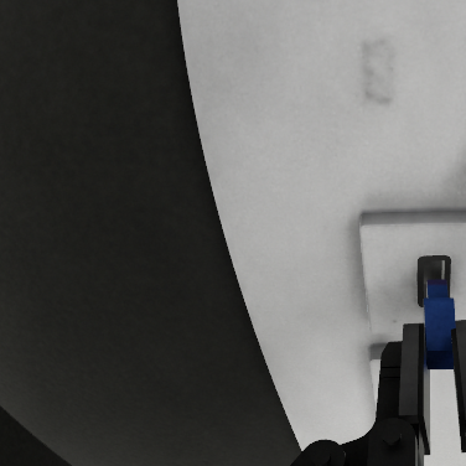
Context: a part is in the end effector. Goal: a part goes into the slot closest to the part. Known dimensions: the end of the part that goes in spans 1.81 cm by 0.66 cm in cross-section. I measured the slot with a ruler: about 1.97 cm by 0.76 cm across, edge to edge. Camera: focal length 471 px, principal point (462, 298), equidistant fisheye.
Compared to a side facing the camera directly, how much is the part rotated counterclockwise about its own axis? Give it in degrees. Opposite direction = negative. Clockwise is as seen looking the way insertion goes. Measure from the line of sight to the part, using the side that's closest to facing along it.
-5
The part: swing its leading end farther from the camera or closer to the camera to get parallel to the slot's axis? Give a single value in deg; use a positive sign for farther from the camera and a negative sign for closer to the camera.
4
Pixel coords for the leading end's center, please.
(435, 297)
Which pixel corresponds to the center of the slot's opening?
(433, 282)
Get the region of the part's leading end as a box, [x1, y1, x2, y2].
[426, 278, 446, 315]
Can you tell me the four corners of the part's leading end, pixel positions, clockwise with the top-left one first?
(427, 279), (446, 278), (444, 315), (426, 315)
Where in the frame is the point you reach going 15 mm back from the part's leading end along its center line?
(438, 330)
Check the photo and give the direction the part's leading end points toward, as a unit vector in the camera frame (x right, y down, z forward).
[-0.09, -0.72, 0.69]
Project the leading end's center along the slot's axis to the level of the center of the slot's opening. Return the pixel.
(434, 282)
